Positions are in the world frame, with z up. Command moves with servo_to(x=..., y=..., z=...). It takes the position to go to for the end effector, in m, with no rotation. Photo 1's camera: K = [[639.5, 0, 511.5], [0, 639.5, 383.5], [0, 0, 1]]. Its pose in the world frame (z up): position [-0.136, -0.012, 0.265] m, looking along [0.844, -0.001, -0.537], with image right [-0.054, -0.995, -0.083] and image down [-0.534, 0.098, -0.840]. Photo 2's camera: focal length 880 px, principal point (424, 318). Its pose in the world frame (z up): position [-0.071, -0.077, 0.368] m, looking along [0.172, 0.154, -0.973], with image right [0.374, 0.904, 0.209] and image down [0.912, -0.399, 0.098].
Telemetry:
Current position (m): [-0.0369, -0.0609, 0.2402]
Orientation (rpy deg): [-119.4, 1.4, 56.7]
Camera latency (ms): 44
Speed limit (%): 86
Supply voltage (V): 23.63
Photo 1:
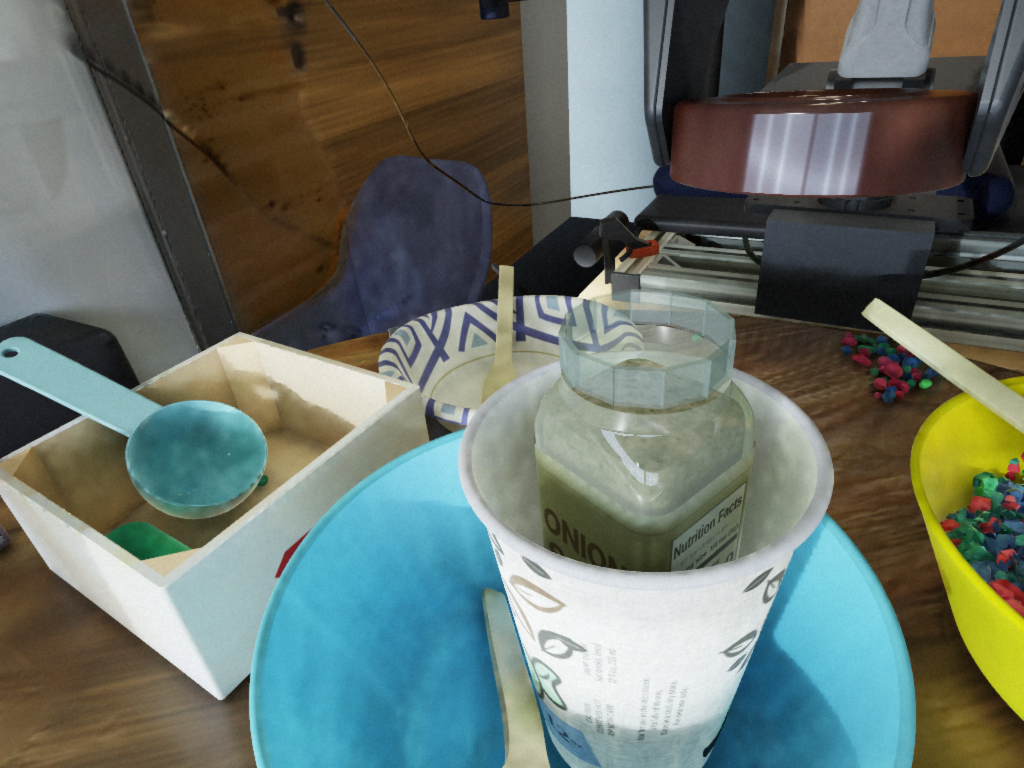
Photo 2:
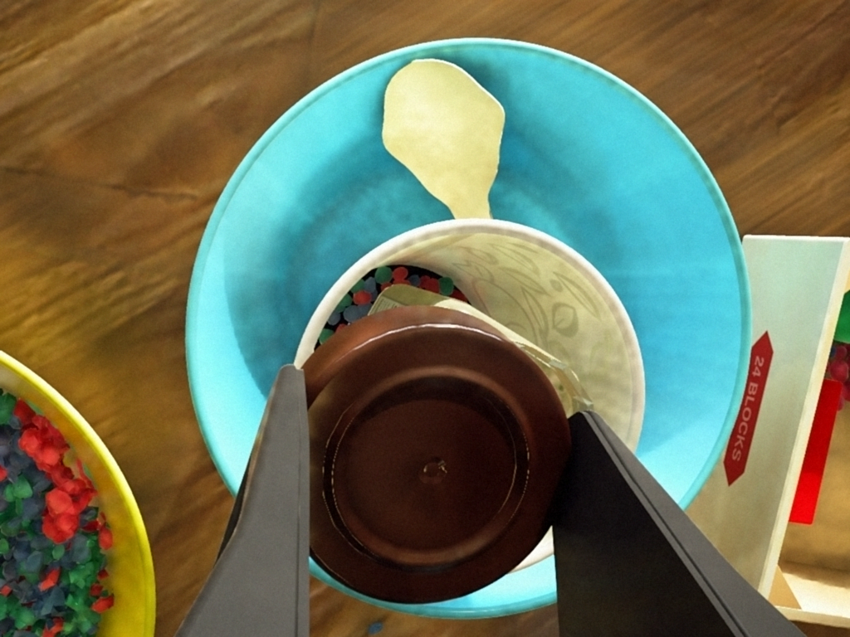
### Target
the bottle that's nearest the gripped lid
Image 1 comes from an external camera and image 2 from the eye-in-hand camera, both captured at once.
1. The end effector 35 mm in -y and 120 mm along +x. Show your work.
Now at [-0.0369, -0.0609, 0.2402]
Move by [0.1200, -0.0350, 0.0000]
x: -0.0369 + 0.1200 = 0.0831
y: -0.0609 - 0.0350 = -0.0959
z: 0.2402 + 0.0000 = 0.2402
Final answer: servo_to(x=0.0831, y=-0.0959, z=0.2402)
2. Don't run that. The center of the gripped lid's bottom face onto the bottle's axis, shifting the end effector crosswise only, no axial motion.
servo_to(x=-0.0178, y=-0.0395, z=0.2402)
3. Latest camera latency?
44 ms
